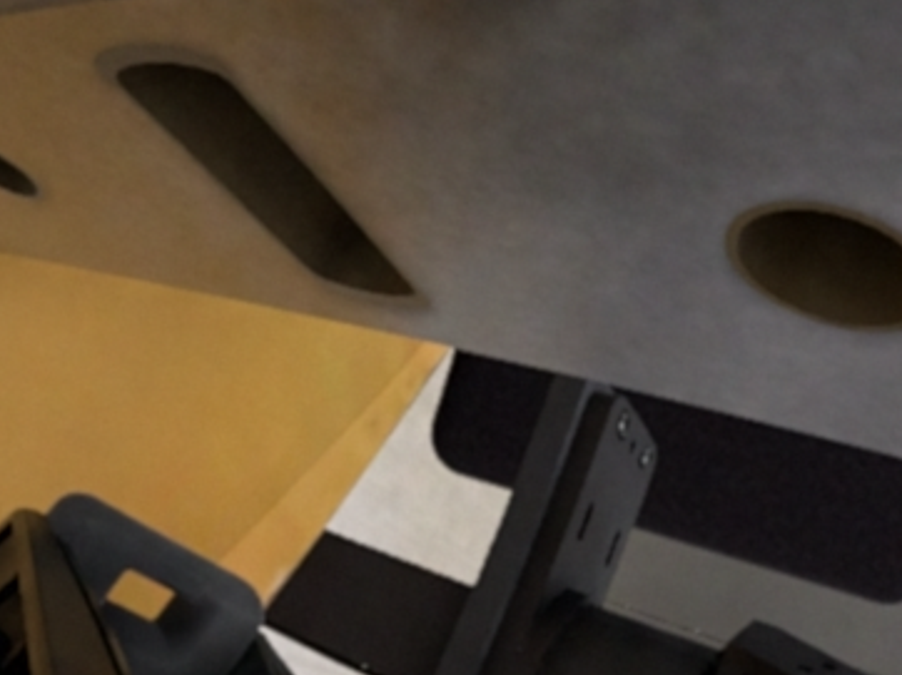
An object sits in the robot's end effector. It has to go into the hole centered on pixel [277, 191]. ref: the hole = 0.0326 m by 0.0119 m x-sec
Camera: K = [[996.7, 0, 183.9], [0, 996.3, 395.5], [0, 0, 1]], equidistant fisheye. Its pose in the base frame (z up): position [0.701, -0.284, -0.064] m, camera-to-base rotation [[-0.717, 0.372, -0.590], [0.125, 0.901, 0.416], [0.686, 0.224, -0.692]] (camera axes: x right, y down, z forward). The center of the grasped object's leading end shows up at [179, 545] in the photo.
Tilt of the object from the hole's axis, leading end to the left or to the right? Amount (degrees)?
10° right

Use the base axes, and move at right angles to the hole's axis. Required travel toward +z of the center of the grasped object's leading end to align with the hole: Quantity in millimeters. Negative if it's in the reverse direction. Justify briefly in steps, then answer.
Move to the right ≈ -5.9 mm, along [-0.46, 0.50, 0.73]
Move further from the camera ≈ -17.3 mm, along [-0.50, 0.54, -0.68]
z: -5.9 × 0.73 + -17.3 × -0.68 = 7.5 mm
Answer: 7.5

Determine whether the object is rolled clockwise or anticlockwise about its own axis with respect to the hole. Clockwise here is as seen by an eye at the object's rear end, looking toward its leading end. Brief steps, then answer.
Across its leading end, its midline runs from [78, 489] to [268, 592]
Matched to the hole, that would run from [90, 506] to [253, 576]
So it's rolled about 14° anticlockwise
Answer: Anticlockwise

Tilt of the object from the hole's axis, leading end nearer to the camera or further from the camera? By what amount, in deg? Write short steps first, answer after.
If it were straight, the object would be seen about 89° from end-on
It's seen about 102° from end-on
Its rear end leans 102 - 89 = 13° further from the camera, so its leading end points nearer to the camera
Answer: 13° nearer

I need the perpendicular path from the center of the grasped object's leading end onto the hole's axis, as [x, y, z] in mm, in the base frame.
[11.3, -12.4, 7.4]

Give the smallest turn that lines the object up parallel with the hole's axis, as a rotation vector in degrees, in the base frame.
[11, -12, -3]

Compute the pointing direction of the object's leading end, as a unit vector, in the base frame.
[-0.67, -0.69, 0.29]

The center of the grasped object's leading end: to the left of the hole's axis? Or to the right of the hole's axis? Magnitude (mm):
5.9 mm right

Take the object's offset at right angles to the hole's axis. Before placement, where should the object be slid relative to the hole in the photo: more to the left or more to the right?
It should be slid more to the left.

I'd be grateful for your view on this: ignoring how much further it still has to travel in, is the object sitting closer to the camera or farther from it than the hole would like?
farther
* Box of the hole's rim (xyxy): [97, 59, 426, 303]
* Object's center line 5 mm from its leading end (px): [147, 587]
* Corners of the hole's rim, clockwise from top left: [97, 64], [210, 59], [426, 303], [321, 283]
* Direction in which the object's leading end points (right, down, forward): [0.59, -0.80, -0.09]
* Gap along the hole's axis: 27.5 mm
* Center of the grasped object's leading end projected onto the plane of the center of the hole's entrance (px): [308, 282]
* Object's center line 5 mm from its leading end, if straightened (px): [155, 594]
